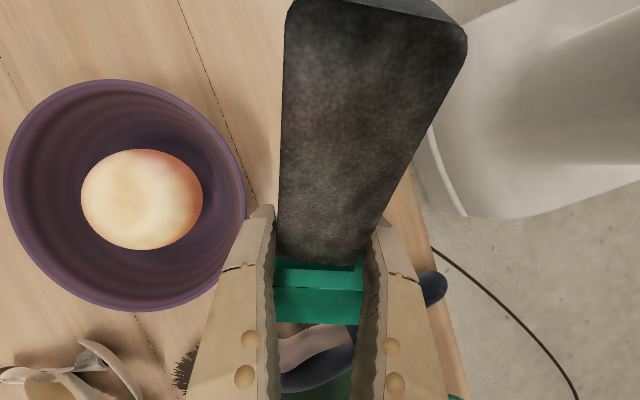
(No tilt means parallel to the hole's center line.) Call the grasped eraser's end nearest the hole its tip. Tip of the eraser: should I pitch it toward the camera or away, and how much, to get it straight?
Toward, 10°
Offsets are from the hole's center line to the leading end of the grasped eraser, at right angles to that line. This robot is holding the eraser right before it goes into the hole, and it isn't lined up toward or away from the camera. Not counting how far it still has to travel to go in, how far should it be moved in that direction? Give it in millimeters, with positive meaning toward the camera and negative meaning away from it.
+2 mm
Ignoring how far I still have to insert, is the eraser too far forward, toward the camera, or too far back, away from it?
It's too far back.
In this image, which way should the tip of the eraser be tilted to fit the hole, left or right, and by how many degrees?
Right, 5 degrees
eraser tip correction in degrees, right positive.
5
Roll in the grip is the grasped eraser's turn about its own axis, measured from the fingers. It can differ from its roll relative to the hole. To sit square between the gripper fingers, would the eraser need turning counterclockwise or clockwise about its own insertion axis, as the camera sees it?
Counterclockwise
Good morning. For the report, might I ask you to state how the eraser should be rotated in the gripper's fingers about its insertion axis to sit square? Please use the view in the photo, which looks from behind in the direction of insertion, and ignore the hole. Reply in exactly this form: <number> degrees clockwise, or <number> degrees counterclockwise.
2 degrees counterclockwise
